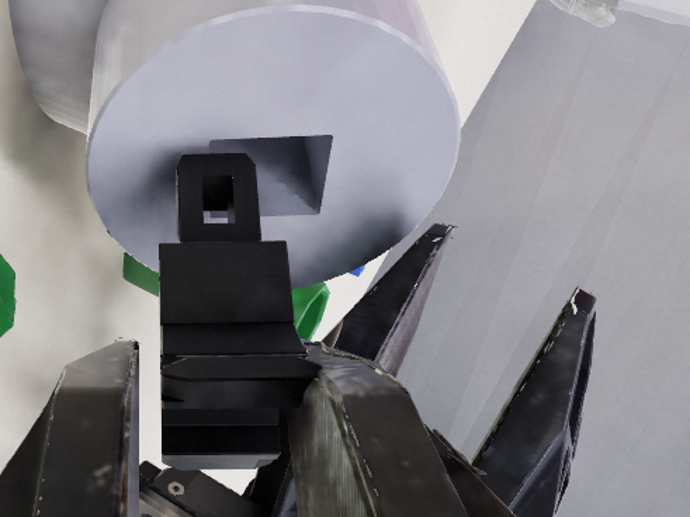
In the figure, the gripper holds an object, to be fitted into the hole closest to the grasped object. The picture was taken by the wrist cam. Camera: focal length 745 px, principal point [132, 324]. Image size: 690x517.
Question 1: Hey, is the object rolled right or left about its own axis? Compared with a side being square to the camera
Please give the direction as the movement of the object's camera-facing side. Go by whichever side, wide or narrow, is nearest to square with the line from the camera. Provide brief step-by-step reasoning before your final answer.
Across its leading end, its midline runs from [179, 168] to [247, 166]
Square to the camera, that would run from [179, 170] to [248, 165]
So it's rolled about 5° right
Answer: Right
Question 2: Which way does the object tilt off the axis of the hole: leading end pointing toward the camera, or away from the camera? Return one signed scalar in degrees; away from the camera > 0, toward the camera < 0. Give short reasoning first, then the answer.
Leading end at [213, 167]
30 mm back along its center line: [222, 340]
If it were straight, that would be at [222, 315]
The difference has a component of 29.7 px away from the camera
At about 4.28 px/mm, that's 29.7 / 4.28 = 6.9 mm
Its back end leans asin(6.9 / 30) = 13° that way, so its leading end points toward the camera
Answer: -13
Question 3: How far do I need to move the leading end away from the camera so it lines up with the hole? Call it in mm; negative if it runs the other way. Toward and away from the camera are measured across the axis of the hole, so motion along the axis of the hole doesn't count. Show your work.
Leading end at [213, 167], hole at [267, 179]
Gap along the axis ≈ 1.7 mm
Pushed straight in, it lands at [213, 160]
Its miss has a component of 25.1 px toward the camera
Scale that way ≈ 4.66 px/mm
Offset = 25.1 / 4.66 = 5.4 mm
Answer: 5.4
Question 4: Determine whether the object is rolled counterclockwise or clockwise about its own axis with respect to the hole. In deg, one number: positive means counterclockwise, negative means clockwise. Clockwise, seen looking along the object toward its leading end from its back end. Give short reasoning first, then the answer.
Across its leading end, its midline runs from [179, 168] to [247, 166]
Matched to the hole, that would run from [179, 169] to [248, 166]
So it's rolled about 2° clockwise
Answer: -2
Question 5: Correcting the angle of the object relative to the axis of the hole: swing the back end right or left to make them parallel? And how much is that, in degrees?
Right, 1 deg
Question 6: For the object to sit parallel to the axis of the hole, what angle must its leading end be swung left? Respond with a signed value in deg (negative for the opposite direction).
1
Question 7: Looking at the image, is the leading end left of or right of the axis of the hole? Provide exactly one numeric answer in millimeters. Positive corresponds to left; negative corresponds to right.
8.4
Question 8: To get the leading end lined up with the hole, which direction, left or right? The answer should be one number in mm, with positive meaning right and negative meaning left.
8.4
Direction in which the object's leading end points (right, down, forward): [0.00, -0.92, 0.40]
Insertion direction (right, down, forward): [0.02, -0.80, 0.60]
